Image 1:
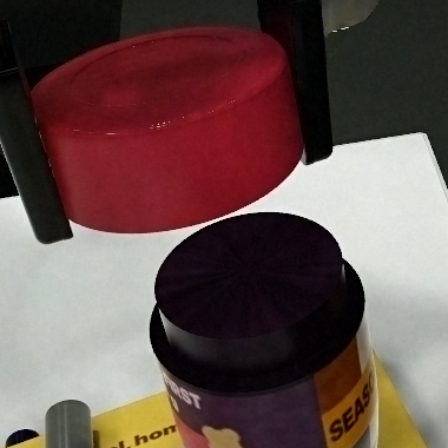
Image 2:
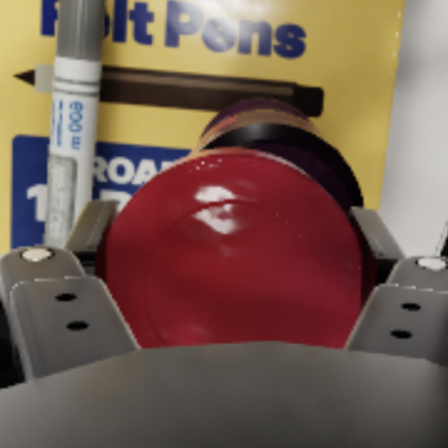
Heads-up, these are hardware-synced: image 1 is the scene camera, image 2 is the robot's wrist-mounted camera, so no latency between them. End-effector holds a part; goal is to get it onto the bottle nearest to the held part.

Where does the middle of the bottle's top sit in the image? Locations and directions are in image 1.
(248, 269)
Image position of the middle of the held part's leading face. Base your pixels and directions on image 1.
(180, 164)
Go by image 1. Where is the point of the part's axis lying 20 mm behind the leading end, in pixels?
(157, 71)
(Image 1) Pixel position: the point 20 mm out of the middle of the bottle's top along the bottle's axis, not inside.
(232, 197)
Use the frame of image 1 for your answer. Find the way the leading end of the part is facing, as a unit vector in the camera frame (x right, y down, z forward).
[0.14, 0.88, 0.46]
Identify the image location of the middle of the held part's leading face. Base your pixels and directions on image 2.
(232, 269)
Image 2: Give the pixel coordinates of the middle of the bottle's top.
(270, 231)
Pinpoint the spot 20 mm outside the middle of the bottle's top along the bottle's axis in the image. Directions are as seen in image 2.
(272, 252)
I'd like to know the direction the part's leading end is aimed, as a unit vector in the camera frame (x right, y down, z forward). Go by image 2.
[-0.06, -0.20, 0.98]
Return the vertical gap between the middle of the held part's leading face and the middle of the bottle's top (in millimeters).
32.1 mm
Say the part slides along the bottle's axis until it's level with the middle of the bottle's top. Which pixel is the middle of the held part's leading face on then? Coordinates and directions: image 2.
(233, 233)
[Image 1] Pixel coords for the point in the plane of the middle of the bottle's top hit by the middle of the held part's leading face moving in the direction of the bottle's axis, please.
(211, 285)
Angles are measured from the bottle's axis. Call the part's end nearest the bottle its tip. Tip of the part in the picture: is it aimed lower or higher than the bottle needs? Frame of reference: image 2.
lower
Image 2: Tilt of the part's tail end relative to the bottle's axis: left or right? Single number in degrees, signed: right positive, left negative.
1
